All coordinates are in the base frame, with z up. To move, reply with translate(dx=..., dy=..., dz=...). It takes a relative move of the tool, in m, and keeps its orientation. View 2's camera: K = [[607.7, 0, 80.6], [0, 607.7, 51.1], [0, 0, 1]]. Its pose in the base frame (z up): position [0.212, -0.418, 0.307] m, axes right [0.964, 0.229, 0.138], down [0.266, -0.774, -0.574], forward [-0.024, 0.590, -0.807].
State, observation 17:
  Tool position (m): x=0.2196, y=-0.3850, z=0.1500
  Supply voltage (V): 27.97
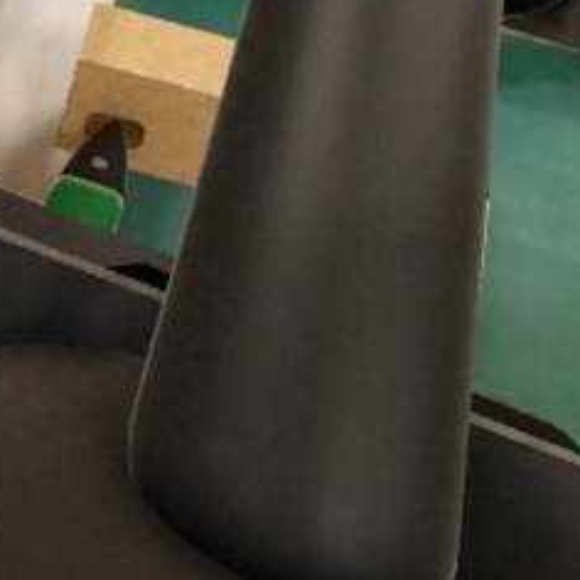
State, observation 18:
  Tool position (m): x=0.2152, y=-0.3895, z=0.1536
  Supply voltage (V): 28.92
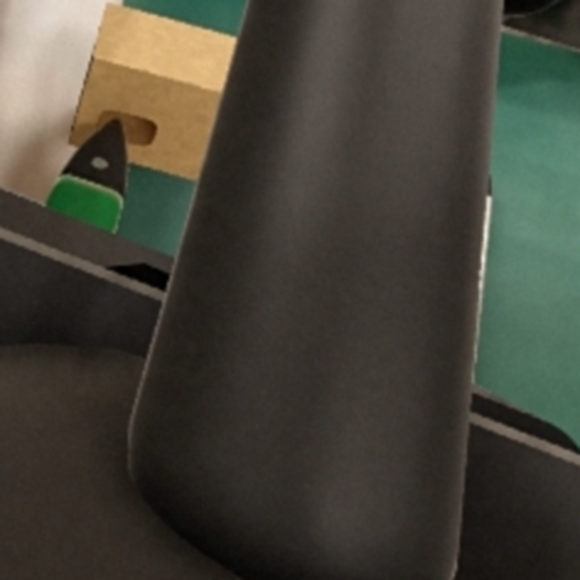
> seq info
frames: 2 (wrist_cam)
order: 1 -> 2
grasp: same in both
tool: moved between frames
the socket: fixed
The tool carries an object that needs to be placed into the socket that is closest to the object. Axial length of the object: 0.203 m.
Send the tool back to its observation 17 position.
translate(dx=0.0044, dy=0.0045, dz=-0.0036)
